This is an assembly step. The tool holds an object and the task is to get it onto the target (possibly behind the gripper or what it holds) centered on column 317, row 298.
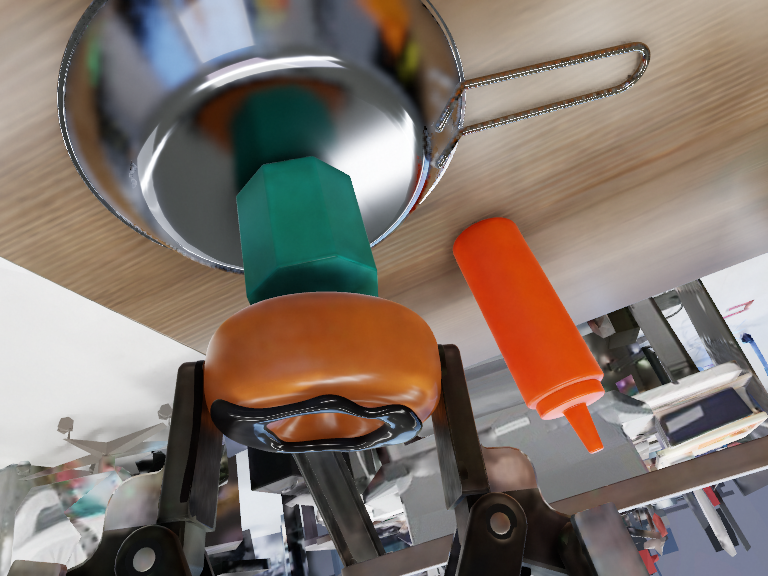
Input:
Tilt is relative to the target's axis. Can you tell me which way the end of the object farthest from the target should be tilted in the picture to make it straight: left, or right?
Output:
Right

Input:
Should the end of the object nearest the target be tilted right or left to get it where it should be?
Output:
left

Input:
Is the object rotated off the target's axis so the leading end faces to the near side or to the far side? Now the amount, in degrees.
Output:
near side, 1°

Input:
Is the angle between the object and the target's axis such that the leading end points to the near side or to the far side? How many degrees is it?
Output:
near side, 1°

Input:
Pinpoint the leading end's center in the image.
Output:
x=323, y=336

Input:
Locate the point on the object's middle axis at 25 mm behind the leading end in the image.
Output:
x=326, y=424

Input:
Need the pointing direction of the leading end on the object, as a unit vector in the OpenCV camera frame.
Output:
[-0.10, -0.84, 0.53]

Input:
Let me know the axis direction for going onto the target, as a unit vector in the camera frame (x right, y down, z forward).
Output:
[-0.24, -0.82, 0.53]

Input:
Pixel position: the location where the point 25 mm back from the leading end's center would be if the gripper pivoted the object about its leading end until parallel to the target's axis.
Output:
x=340, y=422

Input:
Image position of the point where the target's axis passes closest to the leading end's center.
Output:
x=324, y=336

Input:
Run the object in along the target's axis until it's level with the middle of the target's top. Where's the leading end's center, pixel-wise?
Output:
x=316, y=299
